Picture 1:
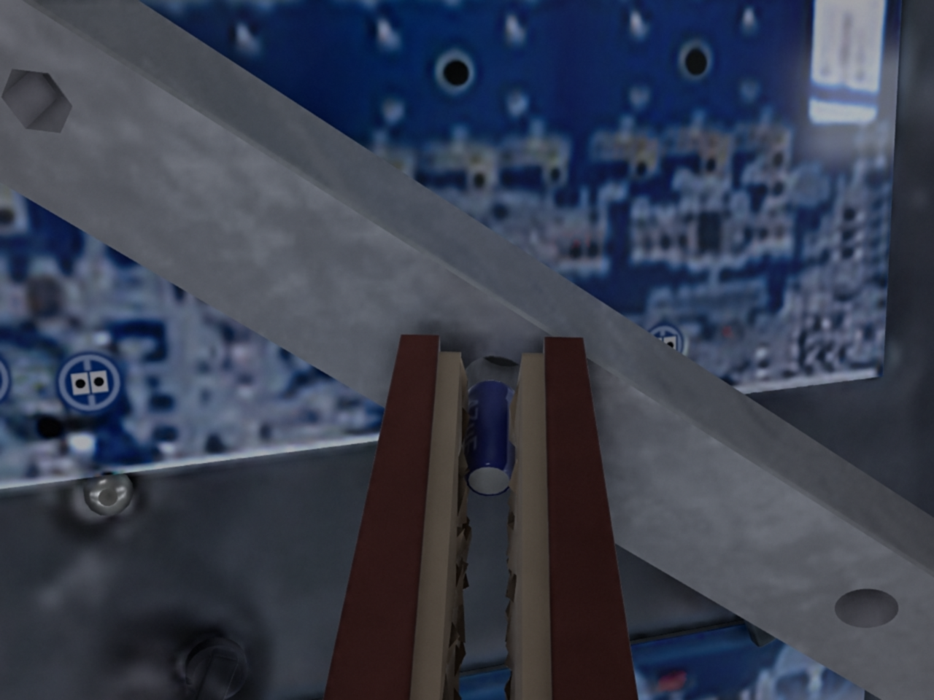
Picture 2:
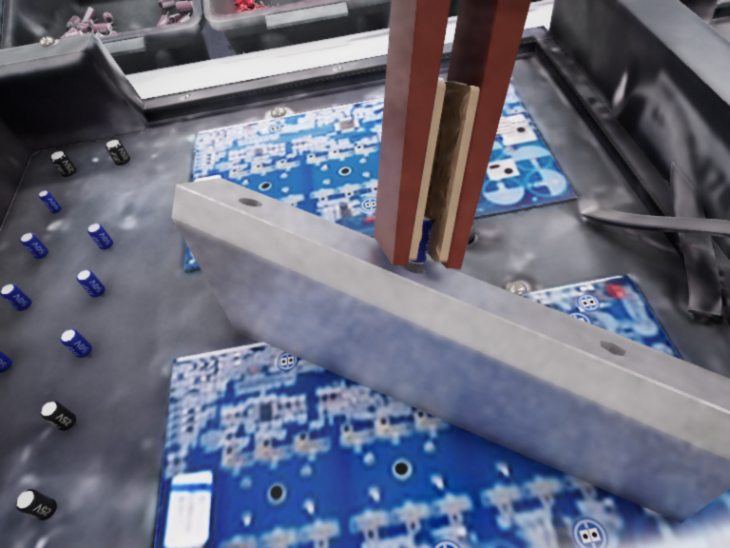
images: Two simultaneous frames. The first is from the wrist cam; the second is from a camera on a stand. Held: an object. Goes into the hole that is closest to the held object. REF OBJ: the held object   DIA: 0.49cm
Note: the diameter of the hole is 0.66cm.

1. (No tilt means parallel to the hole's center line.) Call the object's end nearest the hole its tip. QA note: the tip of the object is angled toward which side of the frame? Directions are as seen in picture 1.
Left

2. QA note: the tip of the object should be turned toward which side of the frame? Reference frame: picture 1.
Right

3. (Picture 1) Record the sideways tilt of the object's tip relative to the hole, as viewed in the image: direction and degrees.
Left, 8°

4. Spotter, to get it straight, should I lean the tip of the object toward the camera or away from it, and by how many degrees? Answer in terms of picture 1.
Away from the camera, 3°

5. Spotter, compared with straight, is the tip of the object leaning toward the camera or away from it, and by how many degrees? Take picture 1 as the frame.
Toward the camera, 3°

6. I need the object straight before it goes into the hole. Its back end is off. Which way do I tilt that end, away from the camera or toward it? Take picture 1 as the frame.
Toward the camera.
